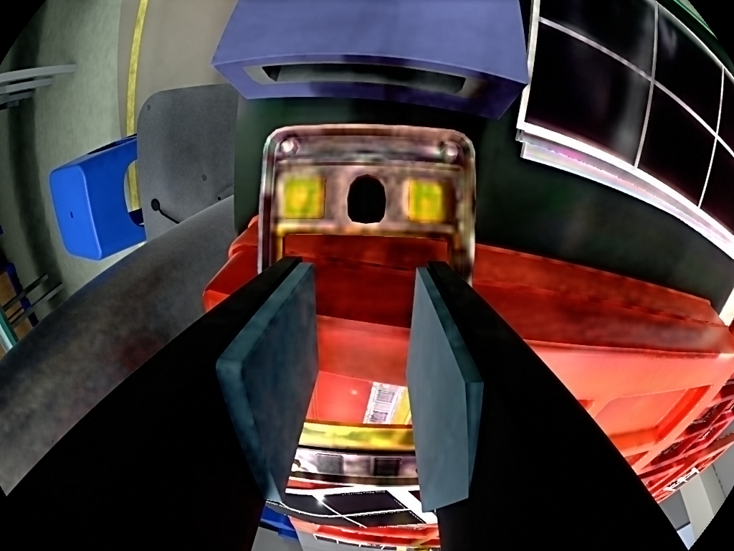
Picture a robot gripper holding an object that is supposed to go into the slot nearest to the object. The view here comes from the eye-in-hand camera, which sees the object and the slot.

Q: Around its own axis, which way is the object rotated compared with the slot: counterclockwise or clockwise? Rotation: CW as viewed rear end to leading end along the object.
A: Clockwise
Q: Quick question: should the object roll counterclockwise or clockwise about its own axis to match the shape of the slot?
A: Counterclockwise
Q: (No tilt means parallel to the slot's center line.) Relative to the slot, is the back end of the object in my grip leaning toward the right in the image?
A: Yes
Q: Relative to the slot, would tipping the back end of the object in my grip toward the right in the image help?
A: No
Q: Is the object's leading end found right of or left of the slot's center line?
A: Right
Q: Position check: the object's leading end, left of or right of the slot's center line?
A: Right
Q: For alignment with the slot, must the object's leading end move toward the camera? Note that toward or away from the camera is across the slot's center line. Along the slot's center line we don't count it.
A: No
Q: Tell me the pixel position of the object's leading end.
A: x=369, y=127
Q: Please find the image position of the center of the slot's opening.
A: x=360, y=73
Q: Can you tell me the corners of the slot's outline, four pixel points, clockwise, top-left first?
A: x=260, y=66, x=466, y=77, x=459, y=94, x=272, y=82
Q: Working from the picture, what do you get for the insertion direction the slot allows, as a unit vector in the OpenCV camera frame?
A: [0.14, -0.99, -0.10]
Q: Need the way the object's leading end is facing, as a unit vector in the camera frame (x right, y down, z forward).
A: [0.03, -0.99, -0.10]
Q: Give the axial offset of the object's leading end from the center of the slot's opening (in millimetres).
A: 17.1
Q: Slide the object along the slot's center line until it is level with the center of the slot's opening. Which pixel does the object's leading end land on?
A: x=378, y=69
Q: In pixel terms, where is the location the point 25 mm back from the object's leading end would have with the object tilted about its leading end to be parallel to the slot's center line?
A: x=353, y=231
